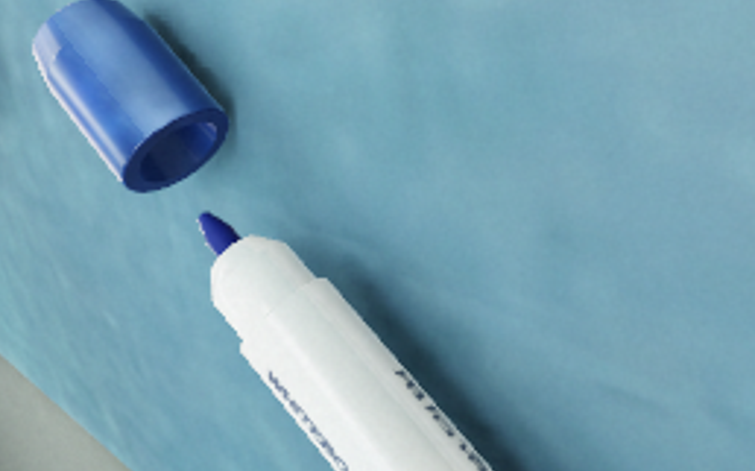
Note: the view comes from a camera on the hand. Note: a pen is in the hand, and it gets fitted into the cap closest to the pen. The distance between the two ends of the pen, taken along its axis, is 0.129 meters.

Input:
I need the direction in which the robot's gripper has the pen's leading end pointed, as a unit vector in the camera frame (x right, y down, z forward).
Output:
[-0.68, -0.69, 0.25]
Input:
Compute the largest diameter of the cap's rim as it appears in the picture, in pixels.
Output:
89 px
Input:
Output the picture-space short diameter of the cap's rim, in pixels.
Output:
40 px
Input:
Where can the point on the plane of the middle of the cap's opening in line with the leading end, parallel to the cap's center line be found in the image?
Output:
(158, 159)
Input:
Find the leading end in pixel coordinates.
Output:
(203, 215)
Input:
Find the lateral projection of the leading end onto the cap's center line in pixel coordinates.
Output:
(223, 207)
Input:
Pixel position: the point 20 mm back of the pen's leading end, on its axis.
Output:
(284, 313)
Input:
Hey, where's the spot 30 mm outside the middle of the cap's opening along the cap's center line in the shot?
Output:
(292, 292)
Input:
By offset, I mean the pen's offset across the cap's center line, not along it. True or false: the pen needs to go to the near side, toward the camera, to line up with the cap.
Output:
False
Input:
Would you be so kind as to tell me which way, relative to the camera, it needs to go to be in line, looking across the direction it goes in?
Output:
Away from the camera
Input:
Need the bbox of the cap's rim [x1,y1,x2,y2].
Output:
[139, 122, 216, 182]
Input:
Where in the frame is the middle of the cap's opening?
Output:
(179, 152)
